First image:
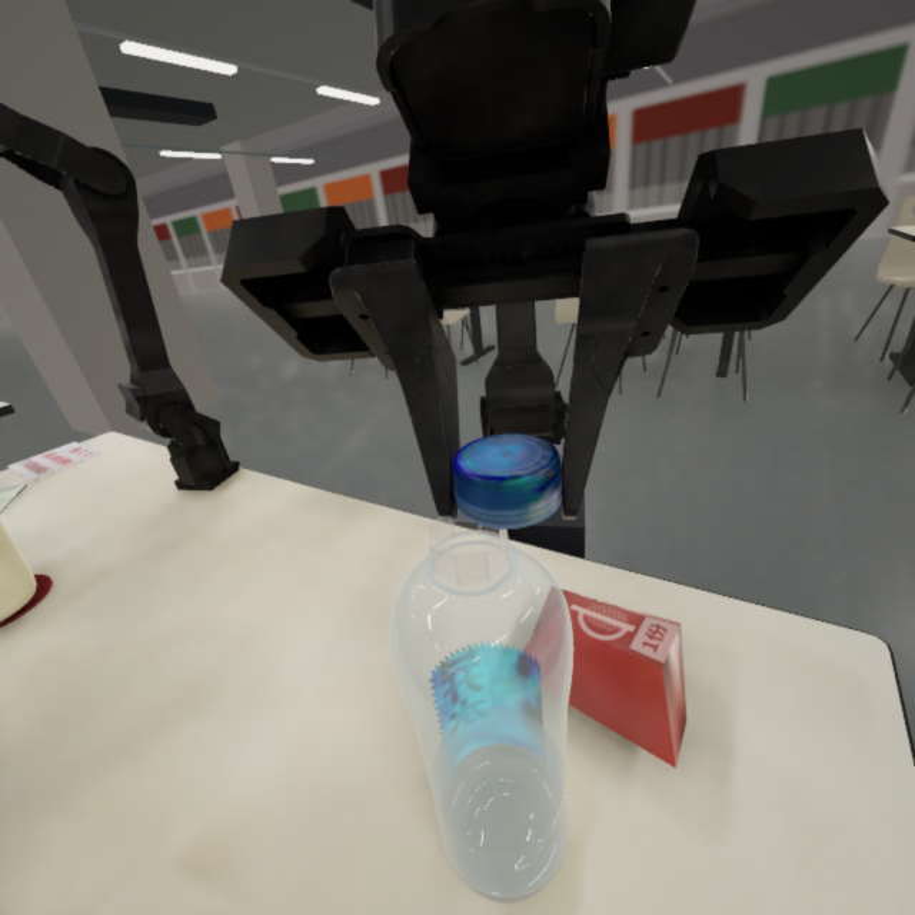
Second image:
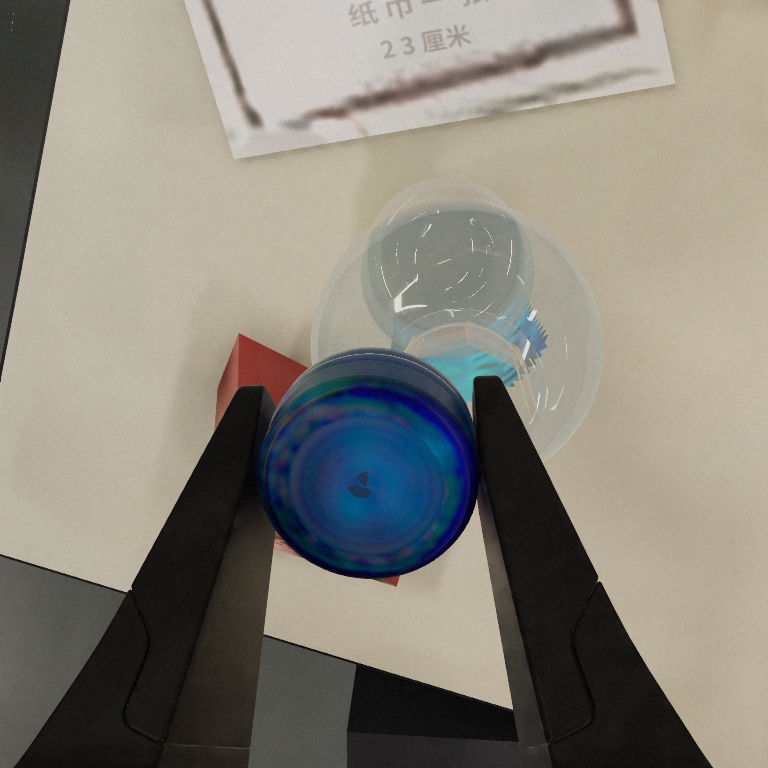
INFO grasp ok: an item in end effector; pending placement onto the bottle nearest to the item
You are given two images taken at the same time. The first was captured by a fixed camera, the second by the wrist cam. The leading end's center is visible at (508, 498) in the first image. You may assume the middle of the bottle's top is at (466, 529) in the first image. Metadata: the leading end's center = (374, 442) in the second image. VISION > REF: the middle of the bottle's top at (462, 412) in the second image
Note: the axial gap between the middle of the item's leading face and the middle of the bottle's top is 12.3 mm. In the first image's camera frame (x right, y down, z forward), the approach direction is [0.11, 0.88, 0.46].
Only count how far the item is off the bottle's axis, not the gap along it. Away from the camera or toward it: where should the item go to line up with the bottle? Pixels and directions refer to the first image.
Away from it

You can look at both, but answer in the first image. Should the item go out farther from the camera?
Yes

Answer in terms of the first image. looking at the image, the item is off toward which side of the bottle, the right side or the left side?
the right side

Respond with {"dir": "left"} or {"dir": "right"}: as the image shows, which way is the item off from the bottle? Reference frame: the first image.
{"dir": "right"}
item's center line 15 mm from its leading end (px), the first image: (505, 455)
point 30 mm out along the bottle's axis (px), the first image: (455, 448)
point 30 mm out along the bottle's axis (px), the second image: (471, 491)
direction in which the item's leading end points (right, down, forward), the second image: [0.06, -0.33, 0.94]
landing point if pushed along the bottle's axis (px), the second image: (379, 415)
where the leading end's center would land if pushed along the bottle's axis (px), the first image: (510, 530)
